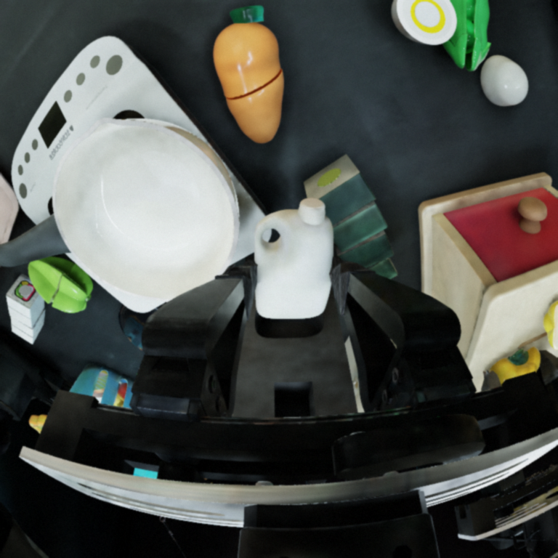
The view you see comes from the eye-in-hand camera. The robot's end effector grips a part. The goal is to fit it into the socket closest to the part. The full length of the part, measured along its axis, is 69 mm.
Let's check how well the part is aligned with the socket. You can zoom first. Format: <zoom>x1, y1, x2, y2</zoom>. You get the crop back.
<zoom>170, 140, 410, 380</zoom>
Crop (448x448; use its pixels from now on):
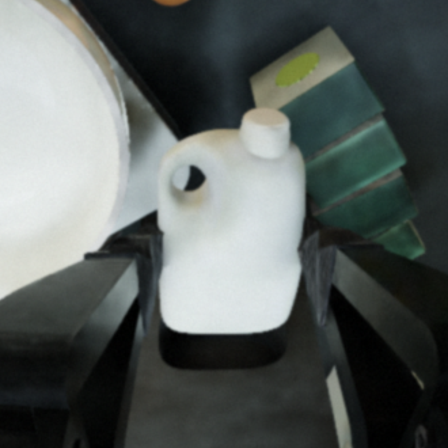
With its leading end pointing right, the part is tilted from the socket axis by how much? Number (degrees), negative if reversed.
-1
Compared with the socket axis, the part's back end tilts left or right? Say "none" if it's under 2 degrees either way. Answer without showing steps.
none
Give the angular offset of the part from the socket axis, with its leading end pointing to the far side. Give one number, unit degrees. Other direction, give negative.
2
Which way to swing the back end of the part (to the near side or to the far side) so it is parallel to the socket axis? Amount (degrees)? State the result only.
Far side, 2 degrees
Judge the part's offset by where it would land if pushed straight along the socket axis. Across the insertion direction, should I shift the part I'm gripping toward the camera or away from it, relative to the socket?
I should shift it away from the camera.
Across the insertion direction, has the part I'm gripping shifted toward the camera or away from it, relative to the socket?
It has shifted toward the camera.
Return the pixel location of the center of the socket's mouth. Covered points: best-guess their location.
(222, 335)
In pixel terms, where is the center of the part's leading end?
(225, 302)
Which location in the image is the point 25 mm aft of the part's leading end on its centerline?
(230, 246)
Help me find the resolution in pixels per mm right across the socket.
2.8
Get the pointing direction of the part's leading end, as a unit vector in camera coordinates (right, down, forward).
[-0.03, 0.72, 0.69]
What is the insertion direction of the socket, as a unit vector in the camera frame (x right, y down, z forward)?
[-0.02, 0.75, 0.66]
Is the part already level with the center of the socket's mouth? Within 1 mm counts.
No
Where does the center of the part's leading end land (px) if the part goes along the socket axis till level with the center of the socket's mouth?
(222, 339)
